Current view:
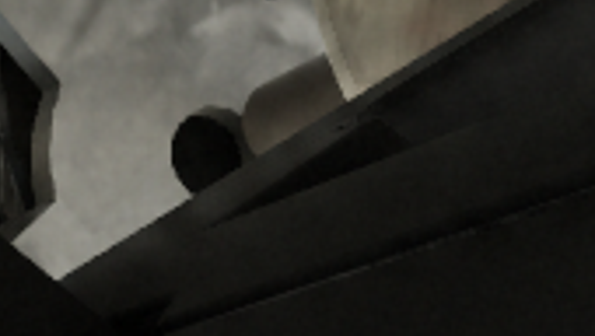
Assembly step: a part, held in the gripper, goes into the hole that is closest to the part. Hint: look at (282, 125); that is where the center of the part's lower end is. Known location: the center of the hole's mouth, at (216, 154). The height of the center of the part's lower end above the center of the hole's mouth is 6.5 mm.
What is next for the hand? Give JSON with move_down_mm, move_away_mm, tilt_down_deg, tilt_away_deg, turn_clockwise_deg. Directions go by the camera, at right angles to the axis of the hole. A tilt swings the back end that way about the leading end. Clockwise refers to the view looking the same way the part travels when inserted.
{"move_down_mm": 0.1, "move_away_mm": -3.7, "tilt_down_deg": 2, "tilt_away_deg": -7, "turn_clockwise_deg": 0}
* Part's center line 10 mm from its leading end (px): (343, 95)
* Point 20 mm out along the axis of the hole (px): (313, 114)
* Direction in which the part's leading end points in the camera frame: [-0.57, 0.34, 0.75]
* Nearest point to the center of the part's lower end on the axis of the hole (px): (246, 141)
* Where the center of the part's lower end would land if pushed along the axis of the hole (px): (252, 137)
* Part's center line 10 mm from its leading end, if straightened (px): (332, 104)
